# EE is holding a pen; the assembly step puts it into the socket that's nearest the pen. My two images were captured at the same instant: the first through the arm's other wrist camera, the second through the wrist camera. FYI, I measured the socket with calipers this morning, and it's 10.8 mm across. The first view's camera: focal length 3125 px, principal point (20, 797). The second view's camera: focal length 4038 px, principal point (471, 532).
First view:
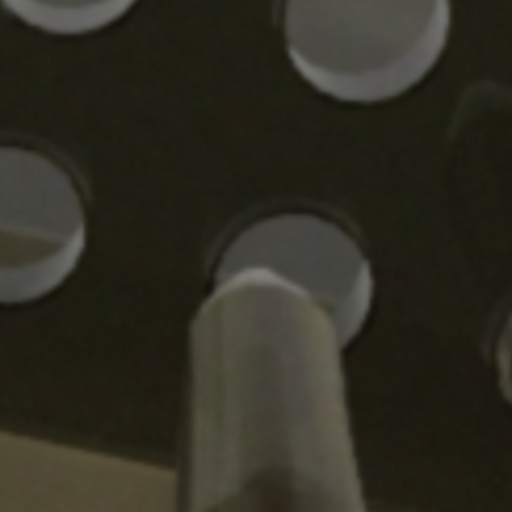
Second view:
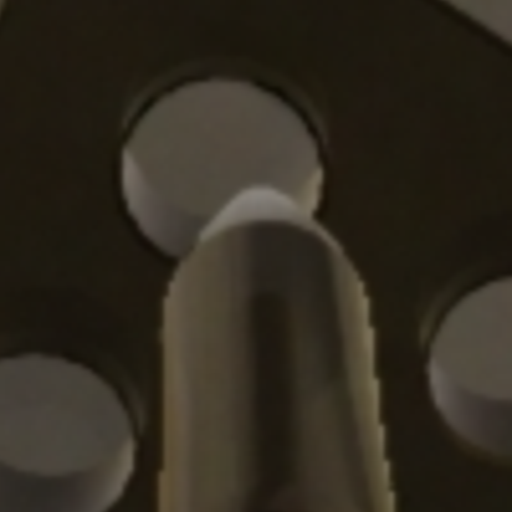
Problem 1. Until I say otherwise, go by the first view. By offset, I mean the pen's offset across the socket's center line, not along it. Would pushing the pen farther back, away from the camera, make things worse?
No

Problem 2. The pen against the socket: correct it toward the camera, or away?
away

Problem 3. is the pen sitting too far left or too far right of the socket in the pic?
too far left
